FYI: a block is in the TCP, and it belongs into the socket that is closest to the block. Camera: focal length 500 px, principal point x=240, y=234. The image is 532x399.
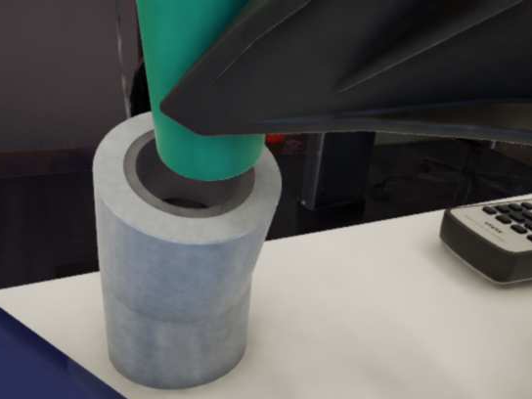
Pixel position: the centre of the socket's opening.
x=190, y=167
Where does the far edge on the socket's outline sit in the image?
x=196, y=132
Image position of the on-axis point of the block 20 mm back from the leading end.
x=208, y=81
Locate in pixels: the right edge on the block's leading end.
x=264, y=147
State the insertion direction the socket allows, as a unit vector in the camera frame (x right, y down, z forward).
[-0.18, 0.61, 0.77]
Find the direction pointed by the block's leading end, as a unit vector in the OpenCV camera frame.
[-0.01, 0.63, 0.78]
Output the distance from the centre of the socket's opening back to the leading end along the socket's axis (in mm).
9.6
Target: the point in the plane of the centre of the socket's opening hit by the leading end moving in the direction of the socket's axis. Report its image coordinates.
x=206, y=169
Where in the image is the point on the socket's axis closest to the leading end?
x=194, y=142
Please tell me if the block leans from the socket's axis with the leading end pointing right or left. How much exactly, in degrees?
9.7 deg right
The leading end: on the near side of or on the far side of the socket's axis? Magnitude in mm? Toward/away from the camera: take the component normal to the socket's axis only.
0.3 mm to the far side
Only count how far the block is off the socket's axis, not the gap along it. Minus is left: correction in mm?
-4.5 mm
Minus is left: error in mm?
4.5 mm
